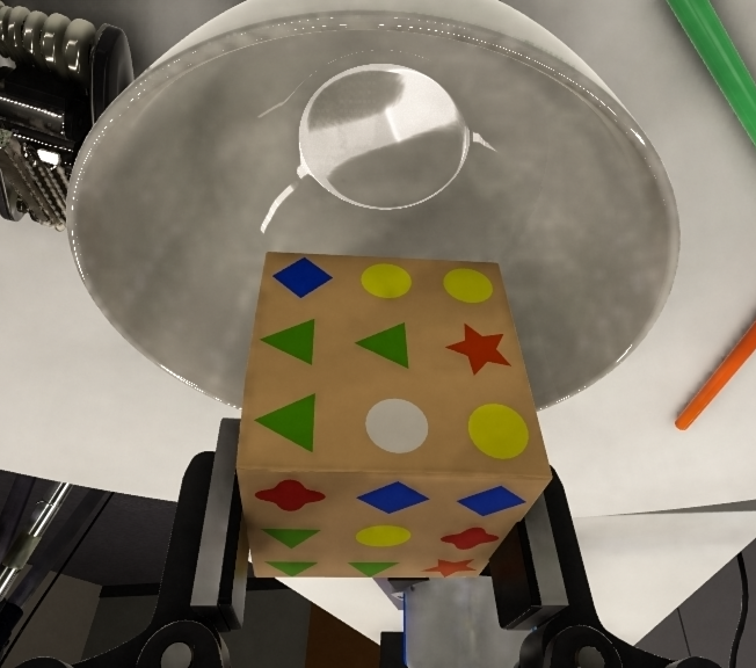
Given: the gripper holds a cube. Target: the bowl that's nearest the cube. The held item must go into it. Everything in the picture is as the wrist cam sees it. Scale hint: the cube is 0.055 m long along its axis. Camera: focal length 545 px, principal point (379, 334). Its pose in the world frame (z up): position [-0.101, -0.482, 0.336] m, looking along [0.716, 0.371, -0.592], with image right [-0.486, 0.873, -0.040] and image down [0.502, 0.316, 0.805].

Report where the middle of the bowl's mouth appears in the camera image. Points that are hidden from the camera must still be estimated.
(373, 311)

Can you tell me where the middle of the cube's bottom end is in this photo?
(374, 331)

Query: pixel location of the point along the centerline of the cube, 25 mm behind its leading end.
(377, 410)

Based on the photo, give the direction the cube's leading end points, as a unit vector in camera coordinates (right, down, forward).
[-0.04, -0.75, 0.66]

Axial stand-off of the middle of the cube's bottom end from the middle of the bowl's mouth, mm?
6.4 mm

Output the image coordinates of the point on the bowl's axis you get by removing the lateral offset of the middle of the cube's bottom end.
(372, 330)

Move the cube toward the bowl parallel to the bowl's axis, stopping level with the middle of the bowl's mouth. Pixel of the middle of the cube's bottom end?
(375, 312)

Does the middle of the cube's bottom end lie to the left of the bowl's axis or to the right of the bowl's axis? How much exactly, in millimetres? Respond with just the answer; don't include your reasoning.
0.3 mm right

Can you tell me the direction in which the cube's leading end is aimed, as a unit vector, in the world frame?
[0.11, -0.03, -0.99]

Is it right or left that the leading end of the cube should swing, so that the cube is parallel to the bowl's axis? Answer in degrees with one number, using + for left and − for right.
-4

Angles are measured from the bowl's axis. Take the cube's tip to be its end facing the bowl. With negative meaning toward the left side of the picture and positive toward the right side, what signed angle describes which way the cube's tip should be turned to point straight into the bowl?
+4°

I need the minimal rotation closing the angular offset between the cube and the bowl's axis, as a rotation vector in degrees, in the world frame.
[2, 7, 0]

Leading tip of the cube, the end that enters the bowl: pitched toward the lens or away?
Away

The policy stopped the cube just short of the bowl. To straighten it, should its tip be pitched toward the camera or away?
Its tip should be pitched toward the camera.

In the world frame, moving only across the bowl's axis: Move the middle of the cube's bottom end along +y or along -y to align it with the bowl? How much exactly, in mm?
0.4 mm -y

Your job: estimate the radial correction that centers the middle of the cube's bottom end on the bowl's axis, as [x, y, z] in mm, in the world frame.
[-0.1, -0.4, 0.0]

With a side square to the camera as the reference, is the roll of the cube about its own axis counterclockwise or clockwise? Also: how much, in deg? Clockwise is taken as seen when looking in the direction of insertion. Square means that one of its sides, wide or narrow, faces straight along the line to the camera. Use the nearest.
7° clockwise

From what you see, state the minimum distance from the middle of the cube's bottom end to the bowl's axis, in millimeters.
0.5
